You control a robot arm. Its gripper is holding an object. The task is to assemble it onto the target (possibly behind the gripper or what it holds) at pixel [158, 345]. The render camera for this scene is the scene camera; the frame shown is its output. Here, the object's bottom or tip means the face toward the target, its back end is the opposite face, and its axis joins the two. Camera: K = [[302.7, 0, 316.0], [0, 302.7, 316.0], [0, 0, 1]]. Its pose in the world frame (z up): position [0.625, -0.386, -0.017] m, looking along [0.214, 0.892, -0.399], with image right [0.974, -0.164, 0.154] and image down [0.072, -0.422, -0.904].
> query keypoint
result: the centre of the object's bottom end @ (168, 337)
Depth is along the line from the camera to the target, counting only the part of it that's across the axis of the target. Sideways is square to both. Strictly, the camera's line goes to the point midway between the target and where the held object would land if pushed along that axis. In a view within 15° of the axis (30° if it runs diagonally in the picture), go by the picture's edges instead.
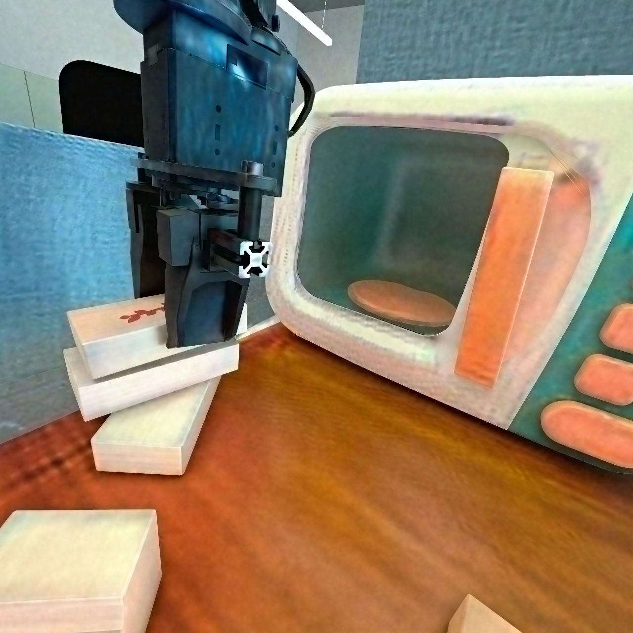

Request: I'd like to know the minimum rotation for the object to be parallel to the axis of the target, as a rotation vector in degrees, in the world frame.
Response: [-1, 4, 0]
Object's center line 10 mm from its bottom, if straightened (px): (167, 316)
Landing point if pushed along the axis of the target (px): (168, 343)
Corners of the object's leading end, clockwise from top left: (75, 343), (217, 309), (247, 331), (91, 381)

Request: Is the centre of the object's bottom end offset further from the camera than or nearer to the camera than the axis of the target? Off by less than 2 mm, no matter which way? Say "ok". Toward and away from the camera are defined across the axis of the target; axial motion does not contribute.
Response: ok

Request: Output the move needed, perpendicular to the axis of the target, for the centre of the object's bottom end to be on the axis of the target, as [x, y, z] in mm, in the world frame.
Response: [-3.3, -2.2, 0.0]

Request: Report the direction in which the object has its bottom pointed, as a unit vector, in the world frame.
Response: [0.07, 0.02, -1.00]
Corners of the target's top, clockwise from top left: (61, 347), (210, 318), (240, 344), (76, 388)
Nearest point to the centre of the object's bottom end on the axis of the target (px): (158, 339)

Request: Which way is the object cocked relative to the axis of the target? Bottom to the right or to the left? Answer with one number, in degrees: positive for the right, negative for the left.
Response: 4

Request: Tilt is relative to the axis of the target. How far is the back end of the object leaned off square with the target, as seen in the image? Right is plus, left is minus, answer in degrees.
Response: -4°

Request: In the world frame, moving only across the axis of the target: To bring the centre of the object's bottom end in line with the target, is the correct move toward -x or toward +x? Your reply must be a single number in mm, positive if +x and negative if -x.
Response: -3.3
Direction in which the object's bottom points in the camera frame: [-0.09, 0.90, 0.43]

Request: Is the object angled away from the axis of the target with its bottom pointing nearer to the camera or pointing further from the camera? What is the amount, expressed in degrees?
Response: 0 degrees
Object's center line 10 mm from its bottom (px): (165, 316)
